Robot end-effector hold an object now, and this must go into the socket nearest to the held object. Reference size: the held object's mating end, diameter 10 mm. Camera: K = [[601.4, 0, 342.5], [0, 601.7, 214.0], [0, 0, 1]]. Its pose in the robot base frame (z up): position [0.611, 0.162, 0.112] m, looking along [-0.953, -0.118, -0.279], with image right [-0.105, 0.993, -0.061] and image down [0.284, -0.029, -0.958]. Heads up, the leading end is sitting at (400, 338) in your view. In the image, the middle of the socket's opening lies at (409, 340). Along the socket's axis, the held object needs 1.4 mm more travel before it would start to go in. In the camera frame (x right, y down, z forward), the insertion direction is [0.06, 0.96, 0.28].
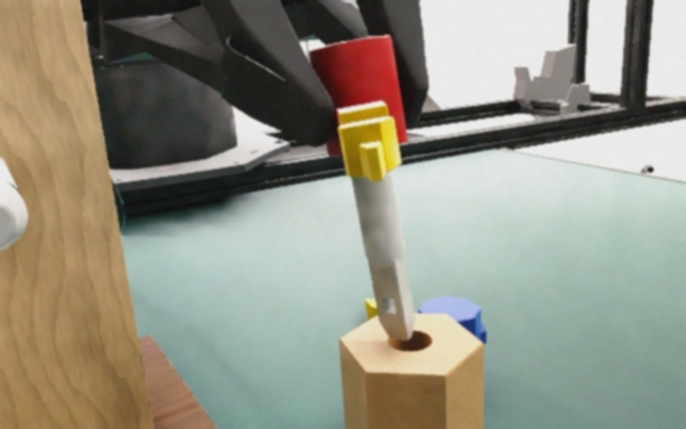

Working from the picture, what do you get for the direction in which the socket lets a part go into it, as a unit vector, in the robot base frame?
[0.00, 0.00, -1.00]
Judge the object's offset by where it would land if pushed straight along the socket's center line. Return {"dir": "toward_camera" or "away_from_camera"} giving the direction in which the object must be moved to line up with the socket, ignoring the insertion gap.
{"dir": "away_from_camera"}
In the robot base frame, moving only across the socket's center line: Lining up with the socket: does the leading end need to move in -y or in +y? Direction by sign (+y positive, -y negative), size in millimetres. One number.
2
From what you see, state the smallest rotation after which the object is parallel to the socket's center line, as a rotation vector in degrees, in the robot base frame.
[-7, 4, 0]
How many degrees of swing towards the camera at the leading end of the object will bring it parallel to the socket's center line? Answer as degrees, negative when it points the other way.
-5
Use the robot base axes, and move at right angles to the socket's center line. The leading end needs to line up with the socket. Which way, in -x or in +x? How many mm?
-x, 1 mm
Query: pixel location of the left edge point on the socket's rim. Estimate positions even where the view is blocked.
(387, 340)
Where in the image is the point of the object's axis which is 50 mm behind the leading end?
(366, 146)
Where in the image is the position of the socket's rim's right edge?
(432, 340)
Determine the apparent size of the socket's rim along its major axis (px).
45 px
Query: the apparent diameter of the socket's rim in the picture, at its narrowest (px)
22 px
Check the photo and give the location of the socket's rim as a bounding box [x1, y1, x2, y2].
[387, 330, 432, 351]
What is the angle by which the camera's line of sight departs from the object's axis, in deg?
67°
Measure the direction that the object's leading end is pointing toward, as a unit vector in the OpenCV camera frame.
[0.18, 0.97, 0.19]
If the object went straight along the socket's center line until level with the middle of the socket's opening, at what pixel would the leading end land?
(400, 342)
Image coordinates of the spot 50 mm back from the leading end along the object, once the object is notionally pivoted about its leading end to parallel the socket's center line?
(392, 145)
